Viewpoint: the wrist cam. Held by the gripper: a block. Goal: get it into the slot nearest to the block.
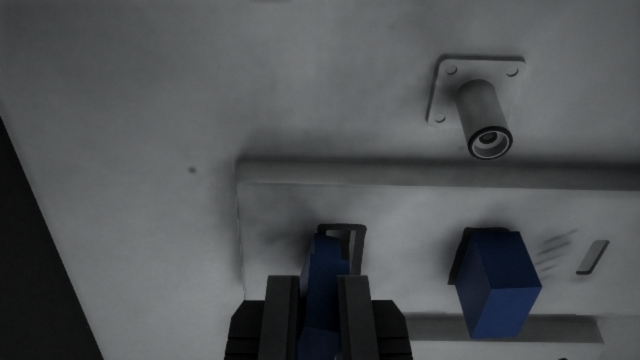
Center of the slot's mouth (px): (339, 255)
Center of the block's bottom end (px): (317, 264)
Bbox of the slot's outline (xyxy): [322, 229, 357, 278]
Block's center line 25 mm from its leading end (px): (318, 340)
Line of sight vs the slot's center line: 52°
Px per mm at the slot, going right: 4.0
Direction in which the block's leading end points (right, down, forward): [-0.01, -0.52, 0.85]
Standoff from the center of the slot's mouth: 3 mm
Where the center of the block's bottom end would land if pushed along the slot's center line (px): (316, 254)
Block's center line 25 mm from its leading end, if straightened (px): (317, 356)

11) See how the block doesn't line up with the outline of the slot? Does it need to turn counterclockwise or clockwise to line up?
counterclockwise

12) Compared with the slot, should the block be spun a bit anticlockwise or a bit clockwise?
anticlockwise

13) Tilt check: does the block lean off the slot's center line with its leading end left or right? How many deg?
Left, 1°

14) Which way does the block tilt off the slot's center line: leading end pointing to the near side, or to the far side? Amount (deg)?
Far side, 13°

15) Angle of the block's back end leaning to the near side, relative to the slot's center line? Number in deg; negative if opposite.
13
